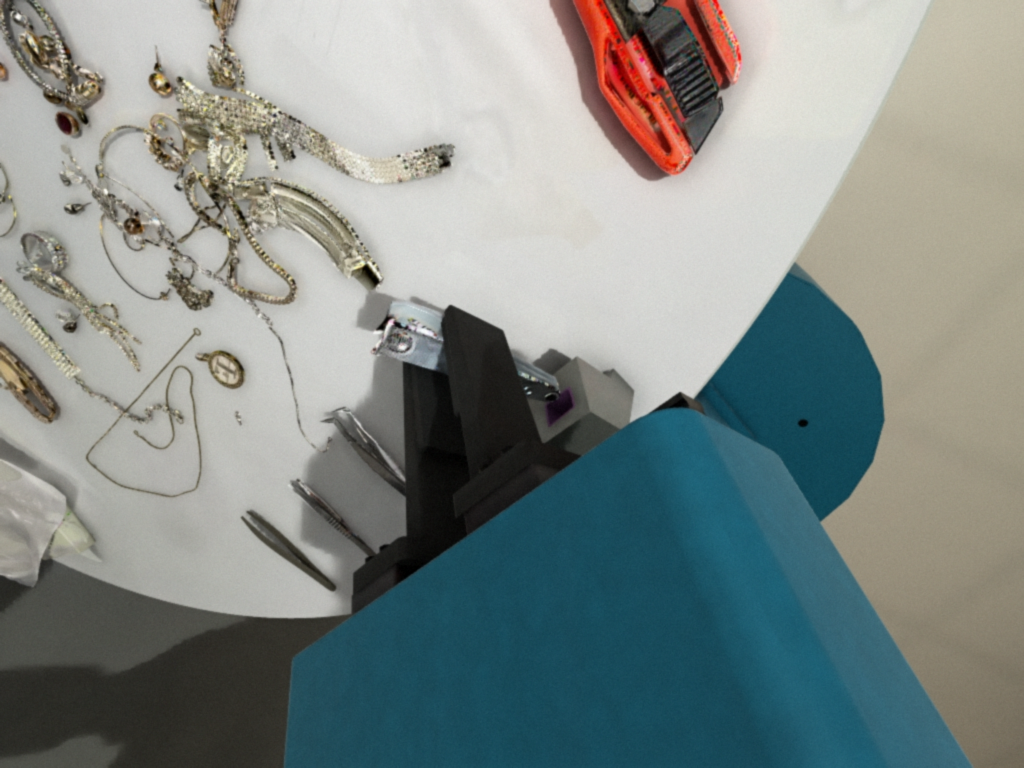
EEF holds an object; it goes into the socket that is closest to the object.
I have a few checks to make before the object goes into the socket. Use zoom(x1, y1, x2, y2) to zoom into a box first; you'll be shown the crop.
zoom(500, 350, 600, 450)
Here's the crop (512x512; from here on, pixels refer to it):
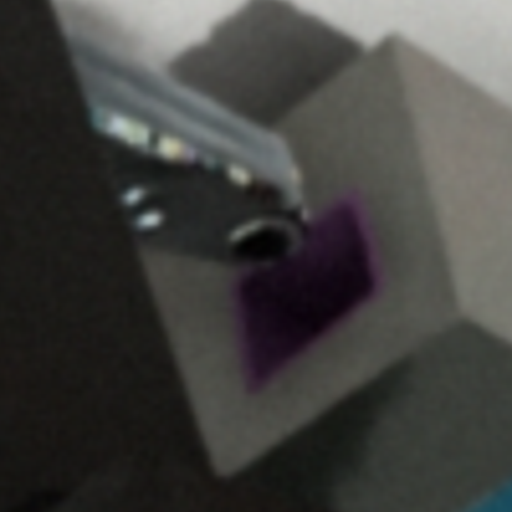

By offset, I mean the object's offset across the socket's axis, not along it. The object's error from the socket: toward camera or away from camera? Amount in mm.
Away from camera, 2.9 mm.

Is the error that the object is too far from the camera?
Yes

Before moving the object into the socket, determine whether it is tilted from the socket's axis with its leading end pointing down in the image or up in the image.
up

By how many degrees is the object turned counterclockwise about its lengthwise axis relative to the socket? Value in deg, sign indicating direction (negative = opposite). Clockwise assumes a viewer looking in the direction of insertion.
-4

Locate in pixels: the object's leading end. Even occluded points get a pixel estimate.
(289, 222)

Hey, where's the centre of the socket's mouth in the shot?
(304, 290)

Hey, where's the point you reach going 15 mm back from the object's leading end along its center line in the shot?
(146, 160)

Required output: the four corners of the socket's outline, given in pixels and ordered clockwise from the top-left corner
(237, 283), (354, 195), (377, 296), (254, 384)

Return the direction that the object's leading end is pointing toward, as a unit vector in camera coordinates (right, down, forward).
[0.78, 0.32, 0.54]

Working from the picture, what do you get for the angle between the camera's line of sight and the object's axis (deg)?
52°

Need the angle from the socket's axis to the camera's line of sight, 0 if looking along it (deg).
52°

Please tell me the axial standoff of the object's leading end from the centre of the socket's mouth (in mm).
2.5 mm

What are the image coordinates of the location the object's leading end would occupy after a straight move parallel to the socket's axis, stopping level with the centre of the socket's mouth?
(310, 234)

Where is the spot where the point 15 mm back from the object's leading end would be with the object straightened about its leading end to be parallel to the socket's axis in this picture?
(154, 142)

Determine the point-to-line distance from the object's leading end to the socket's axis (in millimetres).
5.0 mm

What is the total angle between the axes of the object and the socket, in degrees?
6°
